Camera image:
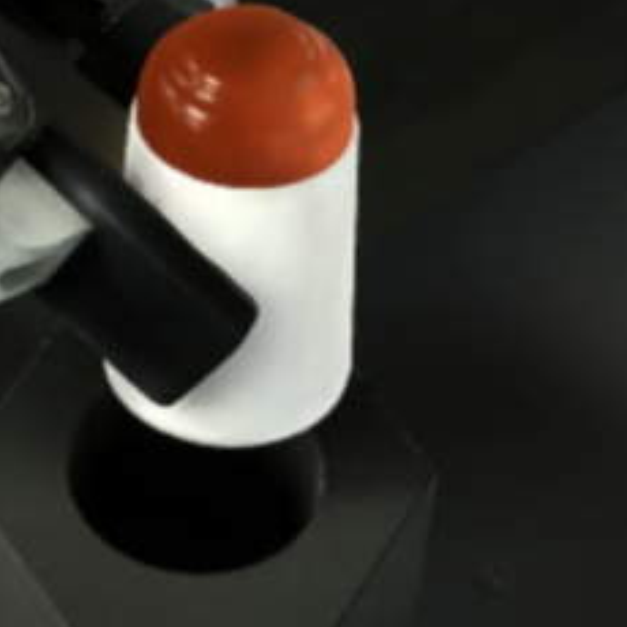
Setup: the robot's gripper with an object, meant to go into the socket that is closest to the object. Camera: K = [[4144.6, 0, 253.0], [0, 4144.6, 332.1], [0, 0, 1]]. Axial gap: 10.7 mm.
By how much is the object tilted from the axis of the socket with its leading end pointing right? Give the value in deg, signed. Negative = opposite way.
+1

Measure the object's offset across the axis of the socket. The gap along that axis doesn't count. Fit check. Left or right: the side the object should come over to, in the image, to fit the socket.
Left

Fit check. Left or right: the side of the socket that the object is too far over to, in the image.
Right

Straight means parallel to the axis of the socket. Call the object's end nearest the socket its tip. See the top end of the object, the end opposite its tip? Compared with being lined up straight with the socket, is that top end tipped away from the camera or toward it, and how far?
Away from the camera, 8 degrees.

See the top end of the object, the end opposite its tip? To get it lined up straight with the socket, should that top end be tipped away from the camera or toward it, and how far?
Toward the camera, 8 degrees.

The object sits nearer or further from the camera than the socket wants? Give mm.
Further, 9.3 mm.
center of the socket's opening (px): (195, 468)
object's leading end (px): (225, 371)
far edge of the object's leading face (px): (232, 292)
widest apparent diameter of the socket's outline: 258 px
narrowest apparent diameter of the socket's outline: 205 px
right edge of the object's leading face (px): (343, 380)
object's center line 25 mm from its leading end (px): (235, 237)
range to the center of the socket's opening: 58.2 cm
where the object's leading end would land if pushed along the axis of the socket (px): (221, 418)
